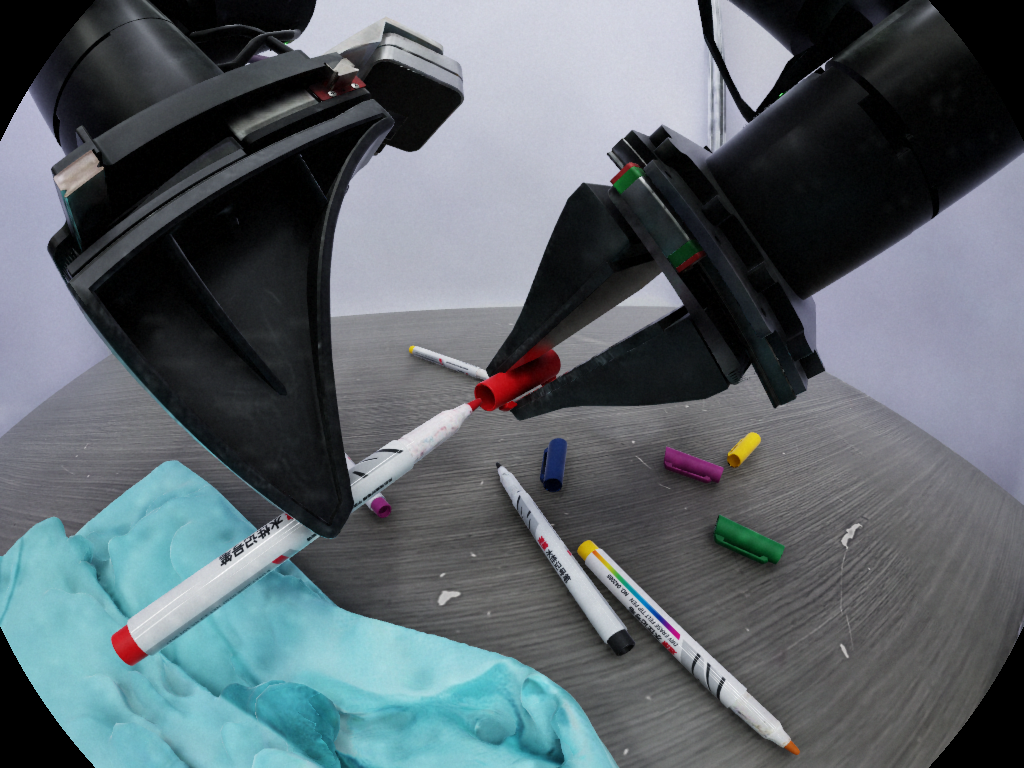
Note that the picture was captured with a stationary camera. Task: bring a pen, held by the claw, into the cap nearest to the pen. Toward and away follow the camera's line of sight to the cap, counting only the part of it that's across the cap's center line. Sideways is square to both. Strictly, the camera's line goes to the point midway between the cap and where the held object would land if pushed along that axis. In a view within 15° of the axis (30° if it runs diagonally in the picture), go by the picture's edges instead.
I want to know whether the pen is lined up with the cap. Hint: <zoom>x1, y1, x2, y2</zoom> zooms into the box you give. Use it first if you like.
<zoom>400, 360, 520, 480</zoom>
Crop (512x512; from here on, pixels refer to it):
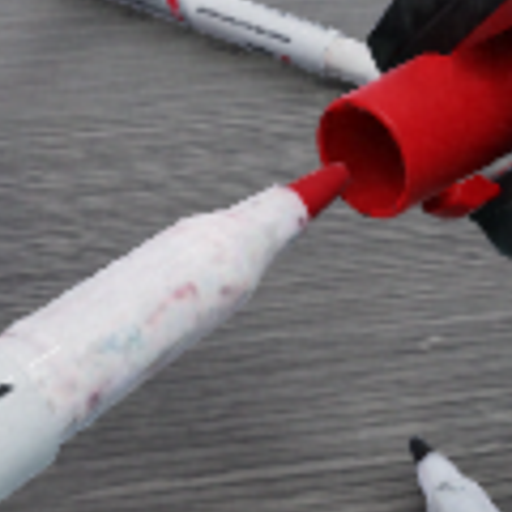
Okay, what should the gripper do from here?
Tilt the pen's tail end 5° up in the image, pivoting on its leading end. Then slide it straight in.
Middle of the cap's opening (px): (361, 160)
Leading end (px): (346, 170)
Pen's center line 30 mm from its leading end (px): (75, 358)
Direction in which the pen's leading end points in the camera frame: [0.59, -0.42, 0.69]
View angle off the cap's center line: 50°
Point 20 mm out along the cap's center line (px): (180, 257)
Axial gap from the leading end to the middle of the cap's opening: 1.7 mm
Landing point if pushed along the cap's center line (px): (360, 163)
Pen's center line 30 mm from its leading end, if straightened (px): (58, 324)
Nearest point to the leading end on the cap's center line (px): (347, 167)
